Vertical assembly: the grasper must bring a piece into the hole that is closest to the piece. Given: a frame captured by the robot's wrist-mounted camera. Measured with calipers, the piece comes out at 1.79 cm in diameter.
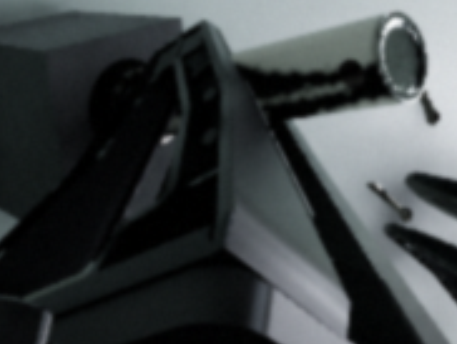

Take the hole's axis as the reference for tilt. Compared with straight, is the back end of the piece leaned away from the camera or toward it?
Toward the camera
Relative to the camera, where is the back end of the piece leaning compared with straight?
Toward the camera
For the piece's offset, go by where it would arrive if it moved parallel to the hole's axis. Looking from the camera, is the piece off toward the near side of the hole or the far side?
Far side
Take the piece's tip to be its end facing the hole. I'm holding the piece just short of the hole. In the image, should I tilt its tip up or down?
Up
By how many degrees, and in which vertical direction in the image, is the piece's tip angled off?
15° down
